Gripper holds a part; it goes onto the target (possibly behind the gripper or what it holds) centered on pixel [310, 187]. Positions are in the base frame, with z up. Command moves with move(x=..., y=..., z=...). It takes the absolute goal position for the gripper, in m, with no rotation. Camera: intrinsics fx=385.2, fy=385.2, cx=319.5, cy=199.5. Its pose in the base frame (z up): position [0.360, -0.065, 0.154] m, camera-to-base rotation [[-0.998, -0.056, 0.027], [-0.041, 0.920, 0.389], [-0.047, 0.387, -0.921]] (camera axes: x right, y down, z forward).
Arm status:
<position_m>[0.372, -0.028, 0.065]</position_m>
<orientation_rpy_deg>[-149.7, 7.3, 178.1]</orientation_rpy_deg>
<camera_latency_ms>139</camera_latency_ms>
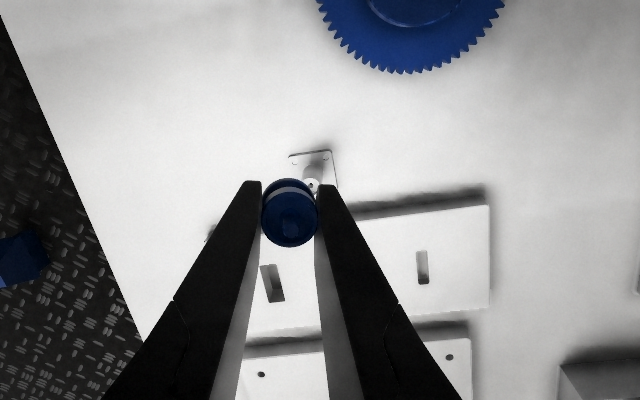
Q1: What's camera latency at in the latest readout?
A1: 139 ms
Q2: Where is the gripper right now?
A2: [0.372, -0.028, 0.065]
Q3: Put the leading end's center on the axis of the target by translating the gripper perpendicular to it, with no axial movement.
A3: move(x=0.368, y=-0.019, z=0.065)
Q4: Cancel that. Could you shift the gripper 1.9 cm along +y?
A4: move(x=0.372, y=-0.009, z=0.065)
